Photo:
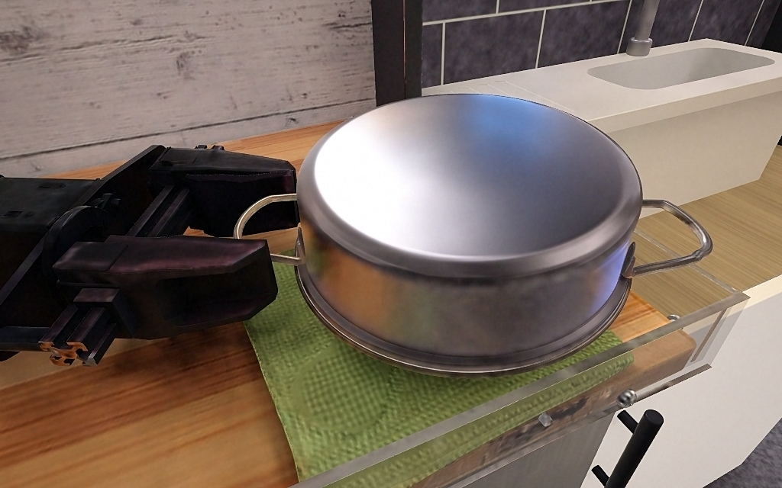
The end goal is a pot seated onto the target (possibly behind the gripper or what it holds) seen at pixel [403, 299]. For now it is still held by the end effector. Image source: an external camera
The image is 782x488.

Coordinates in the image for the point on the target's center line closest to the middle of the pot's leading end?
[401, 238]

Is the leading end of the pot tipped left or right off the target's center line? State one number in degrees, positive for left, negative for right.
-1

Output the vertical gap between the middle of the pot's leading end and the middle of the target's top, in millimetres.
26.2 mm

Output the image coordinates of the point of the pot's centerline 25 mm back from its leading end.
[458, 170]

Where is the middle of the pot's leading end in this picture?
[455, 239]

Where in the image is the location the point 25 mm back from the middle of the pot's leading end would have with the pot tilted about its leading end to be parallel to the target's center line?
[459, 166]

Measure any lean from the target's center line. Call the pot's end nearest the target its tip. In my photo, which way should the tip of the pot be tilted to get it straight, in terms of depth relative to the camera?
Toward the camera

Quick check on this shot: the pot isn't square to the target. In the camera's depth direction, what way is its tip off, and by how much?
Away from the camera, 5°

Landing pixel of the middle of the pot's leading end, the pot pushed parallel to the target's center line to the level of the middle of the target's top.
[451, 300]
